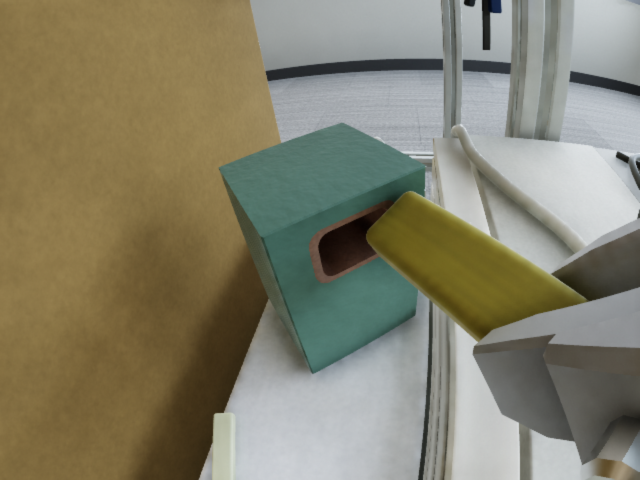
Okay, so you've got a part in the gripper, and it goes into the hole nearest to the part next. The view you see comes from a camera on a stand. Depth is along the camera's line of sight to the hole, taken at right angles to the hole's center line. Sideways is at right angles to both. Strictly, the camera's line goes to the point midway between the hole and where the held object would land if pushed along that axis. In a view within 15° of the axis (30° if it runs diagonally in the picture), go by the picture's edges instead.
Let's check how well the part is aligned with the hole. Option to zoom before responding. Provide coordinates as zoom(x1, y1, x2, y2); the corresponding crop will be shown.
zoom(240, 50, 540, 350)
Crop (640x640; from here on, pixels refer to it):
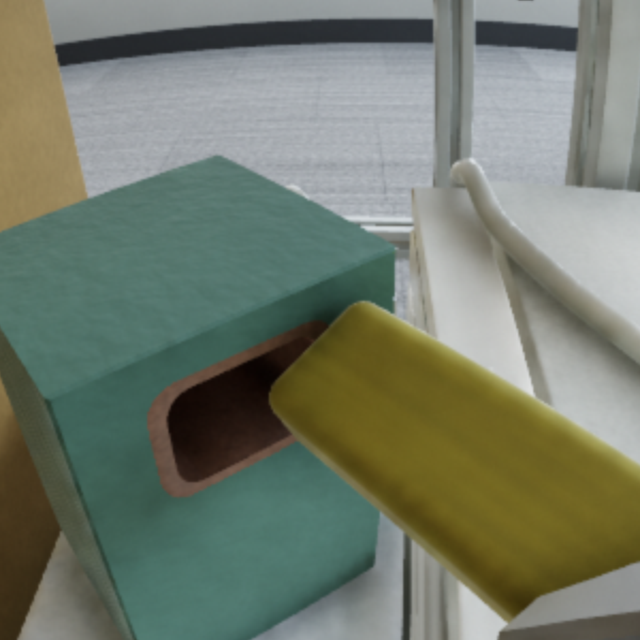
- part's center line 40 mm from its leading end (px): (565, 540)

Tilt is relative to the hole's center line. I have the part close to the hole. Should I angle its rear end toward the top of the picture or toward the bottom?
Bottom

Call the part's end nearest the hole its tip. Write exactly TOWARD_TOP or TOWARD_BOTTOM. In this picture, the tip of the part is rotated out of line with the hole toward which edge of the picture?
TOWARD_BOTTOM
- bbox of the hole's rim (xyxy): [162, 328, 320, 491]
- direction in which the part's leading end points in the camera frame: [-0.45, -0.46, 0.77]
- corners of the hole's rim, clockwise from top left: (162, 400), (318, 328), (320, 419), (181, 491)
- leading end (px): (324, 364)

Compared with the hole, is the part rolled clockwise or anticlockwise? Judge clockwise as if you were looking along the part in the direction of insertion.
anticlockwise

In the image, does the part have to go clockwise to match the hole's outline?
Yes.

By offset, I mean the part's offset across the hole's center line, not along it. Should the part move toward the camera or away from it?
toward

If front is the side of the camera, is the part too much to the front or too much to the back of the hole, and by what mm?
Too much to the back, 2.8 mm.

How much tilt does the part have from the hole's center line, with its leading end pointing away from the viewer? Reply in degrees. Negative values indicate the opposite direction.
3.9

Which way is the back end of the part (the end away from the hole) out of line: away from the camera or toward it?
Toward it
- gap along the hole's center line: 2.0 mm
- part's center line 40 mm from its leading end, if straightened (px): (556, 562)
